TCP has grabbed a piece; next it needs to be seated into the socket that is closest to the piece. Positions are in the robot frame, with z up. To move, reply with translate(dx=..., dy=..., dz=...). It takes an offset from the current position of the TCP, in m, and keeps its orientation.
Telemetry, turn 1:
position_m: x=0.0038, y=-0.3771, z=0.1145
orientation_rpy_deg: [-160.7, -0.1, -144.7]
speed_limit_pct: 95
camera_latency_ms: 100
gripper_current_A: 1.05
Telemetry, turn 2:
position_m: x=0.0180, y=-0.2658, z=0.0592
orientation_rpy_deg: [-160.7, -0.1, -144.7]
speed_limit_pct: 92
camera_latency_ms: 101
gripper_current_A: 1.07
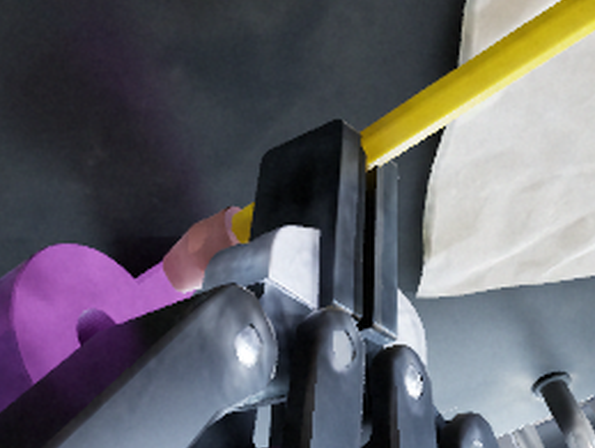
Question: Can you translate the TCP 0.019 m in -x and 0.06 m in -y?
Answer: translate(dx=-0.0190, dy=-0.0600, dz=0.0000)
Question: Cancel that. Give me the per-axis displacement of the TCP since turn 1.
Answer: x=0.0142, y=0.1113, z=-0.0553
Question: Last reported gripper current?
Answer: 1.07 A
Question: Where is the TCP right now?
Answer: x=0.0180, y=-0.2658, z=0.0592
